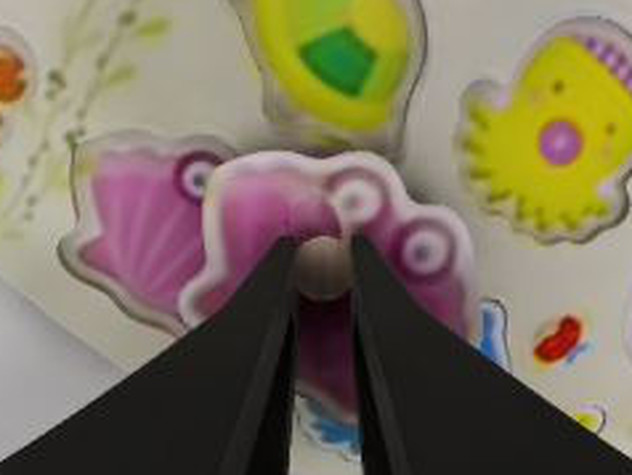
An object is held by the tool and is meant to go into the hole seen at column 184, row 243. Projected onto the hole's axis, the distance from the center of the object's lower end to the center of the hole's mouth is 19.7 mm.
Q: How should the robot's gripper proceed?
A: Tilt the object's back end 6 degrees right and 21 degrees away from the camera, pivoting on its leading end. Shift the object 33 mm left and 4 mm away from the camera. Then push it straight in.
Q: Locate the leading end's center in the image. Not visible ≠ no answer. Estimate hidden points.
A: (333, 279)
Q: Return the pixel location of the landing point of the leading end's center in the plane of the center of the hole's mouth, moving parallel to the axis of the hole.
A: (325, 239)
